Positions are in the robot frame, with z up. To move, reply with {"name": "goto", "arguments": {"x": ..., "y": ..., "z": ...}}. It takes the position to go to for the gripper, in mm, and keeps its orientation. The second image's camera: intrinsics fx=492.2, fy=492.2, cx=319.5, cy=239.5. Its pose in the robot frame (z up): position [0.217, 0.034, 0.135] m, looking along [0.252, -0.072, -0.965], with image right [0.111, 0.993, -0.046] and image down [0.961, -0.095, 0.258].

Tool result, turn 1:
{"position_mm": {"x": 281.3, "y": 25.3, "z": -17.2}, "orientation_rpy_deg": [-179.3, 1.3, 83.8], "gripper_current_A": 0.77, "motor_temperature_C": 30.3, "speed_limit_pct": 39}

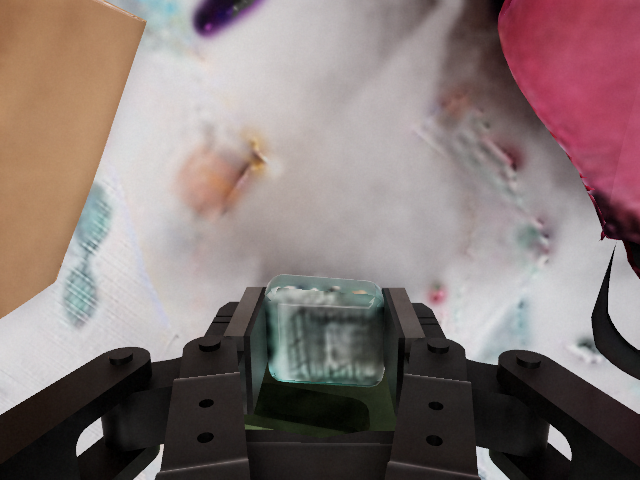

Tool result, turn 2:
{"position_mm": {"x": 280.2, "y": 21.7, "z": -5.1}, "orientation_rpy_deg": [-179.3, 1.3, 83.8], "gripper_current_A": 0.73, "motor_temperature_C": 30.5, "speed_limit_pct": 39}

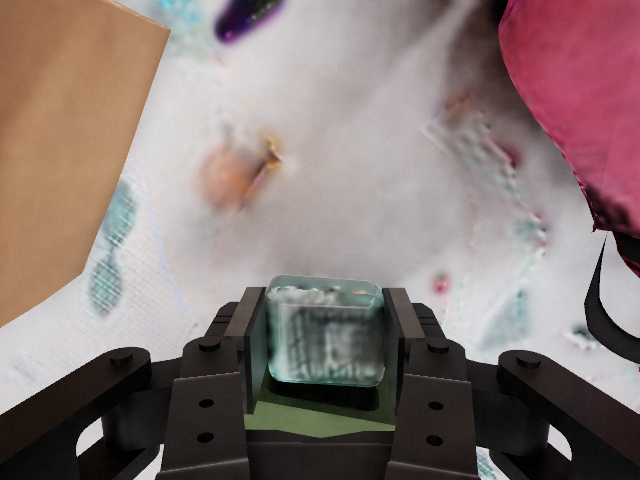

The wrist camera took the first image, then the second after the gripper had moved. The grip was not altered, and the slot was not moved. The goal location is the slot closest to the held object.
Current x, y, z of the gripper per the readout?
{"x": 280.2, "y": 21.7, "z": -5.1}
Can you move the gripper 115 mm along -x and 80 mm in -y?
{"name": "goto", "arguments": {"x": 165.2, "y": -58.3, "z": -5.1}}
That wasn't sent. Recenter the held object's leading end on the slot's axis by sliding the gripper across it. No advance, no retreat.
{"name": "goto", "arguments": {"x": 280.3, "y": 22.0, "z": -9.4}}
